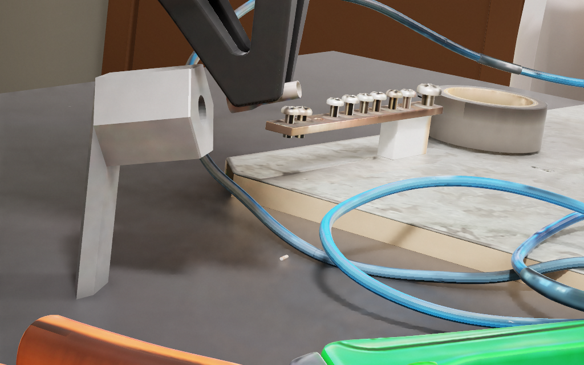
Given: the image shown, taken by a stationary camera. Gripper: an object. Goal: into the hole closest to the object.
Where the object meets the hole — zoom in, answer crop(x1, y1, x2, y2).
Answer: crop(160, 0, 330, 170)
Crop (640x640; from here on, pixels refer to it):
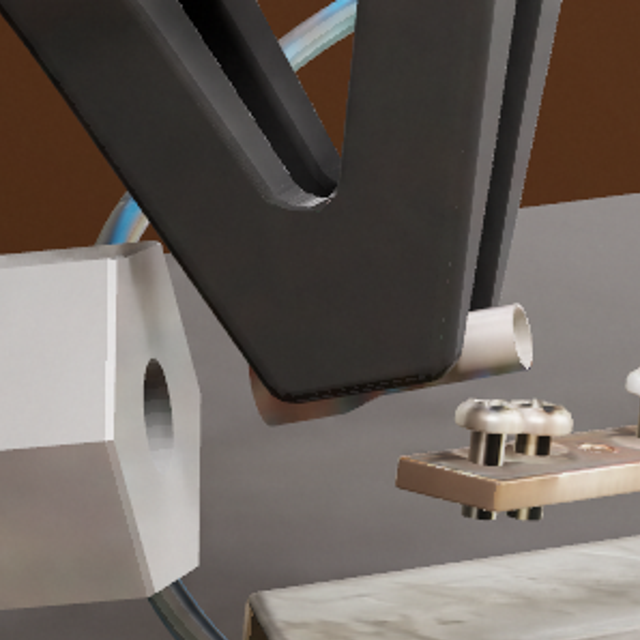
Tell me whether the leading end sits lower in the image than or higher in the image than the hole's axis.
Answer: Higher
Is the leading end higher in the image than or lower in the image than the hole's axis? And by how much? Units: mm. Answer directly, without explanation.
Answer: Higher, 1.9 mm
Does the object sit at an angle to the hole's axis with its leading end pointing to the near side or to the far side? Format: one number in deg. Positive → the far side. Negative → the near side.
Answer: 5
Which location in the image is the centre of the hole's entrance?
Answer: [158, 416]
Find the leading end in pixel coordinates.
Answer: [264, 382]
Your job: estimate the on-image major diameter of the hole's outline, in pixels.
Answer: 117 px
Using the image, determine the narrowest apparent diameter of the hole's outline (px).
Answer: 28 px
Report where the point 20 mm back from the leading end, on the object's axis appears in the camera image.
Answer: [513, 338]
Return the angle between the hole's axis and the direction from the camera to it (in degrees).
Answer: 76°
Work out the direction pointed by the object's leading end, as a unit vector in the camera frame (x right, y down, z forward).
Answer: [-0.95, 0.15, 0.28]
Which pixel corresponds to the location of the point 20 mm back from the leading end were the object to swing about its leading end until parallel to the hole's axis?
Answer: [521, 358]
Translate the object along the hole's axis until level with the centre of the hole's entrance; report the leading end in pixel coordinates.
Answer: [155, 392]
